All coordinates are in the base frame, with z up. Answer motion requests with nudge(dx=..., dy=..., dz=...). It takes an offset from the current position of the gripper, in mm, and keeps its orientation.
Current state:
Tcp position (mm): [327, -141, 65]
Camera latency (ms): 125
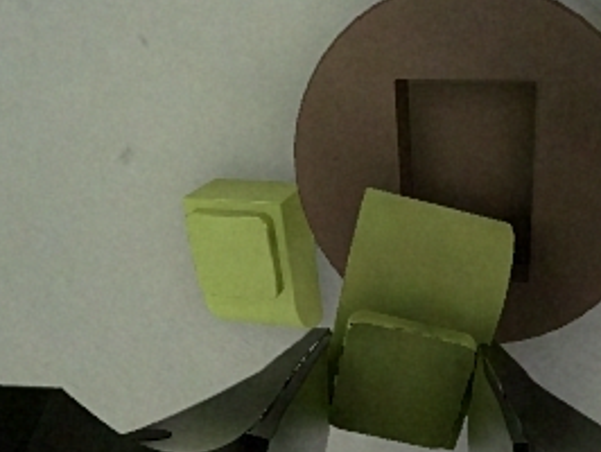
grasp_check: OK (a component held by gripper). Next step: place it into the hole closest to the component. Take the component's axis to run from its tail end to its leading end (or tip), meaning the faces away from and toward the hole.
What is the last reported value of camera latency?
125 ms
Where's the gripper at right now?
[327, -141, 65]
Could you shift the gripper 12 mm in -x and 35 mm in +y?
nudge(dx=-12, dy=35, dz=0)
